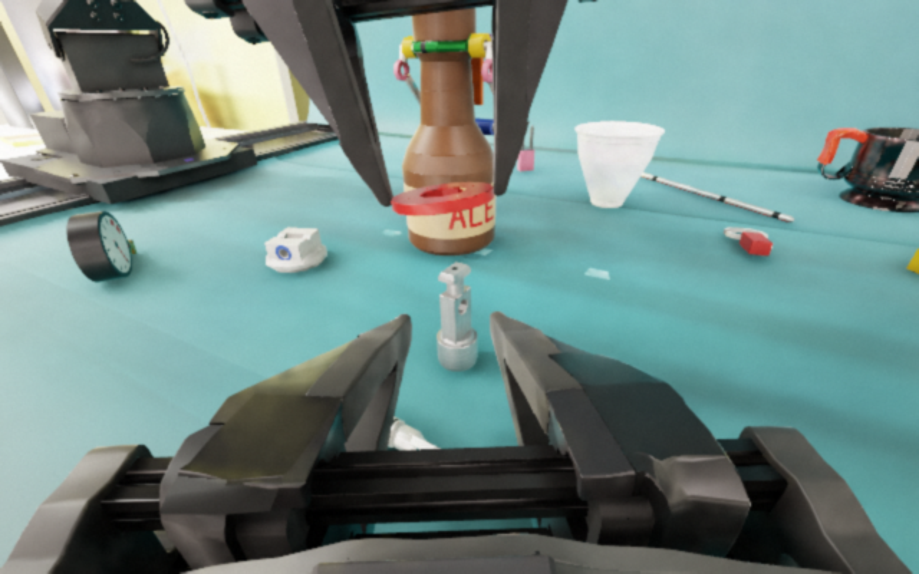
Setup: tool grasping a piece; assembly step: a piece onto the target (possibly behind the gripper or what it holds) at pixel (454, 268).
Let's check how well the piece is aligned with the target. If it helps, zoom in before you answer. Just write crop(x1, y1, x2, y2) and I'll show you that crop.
crop(360, 150, 510, 300)
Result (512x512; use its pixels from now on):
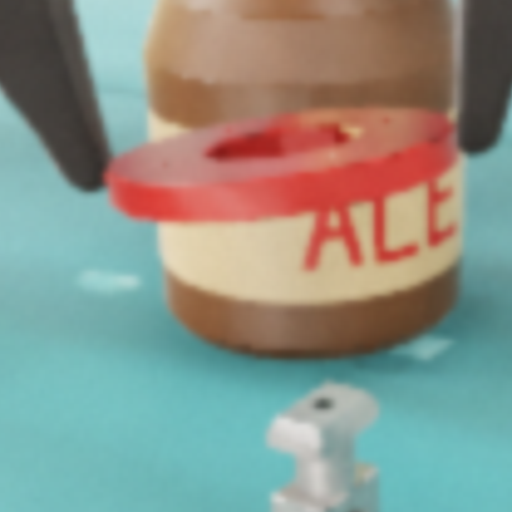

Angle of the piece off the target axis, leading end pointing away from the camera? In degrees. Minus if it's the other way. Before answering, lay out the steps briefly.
If it were straight, the piece would be seen about 71° from end-on
It's seen about 79° from end-on
Its upper end leans 79 - 71 = 8° away from the camera, so its leading end points toward the camera
Answer: -8

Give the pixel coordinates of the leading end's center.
(285, 180)

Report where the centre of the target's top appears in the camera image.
(323, 404)

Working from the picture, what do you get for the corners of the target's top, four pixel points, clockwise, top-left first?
(272, 416), (328, 379), (373, 392), (318, 430)

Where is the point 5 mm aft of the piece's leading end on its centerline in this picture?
(279, 140)

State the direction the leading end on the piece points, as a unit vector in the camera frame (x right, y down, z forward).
[0.12, 0.91, 0.39]

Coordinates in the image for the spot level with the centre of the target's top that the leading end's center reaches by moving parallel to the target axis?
(295, 412)

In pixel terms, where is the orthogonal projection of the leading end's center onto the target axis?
(315, 173)
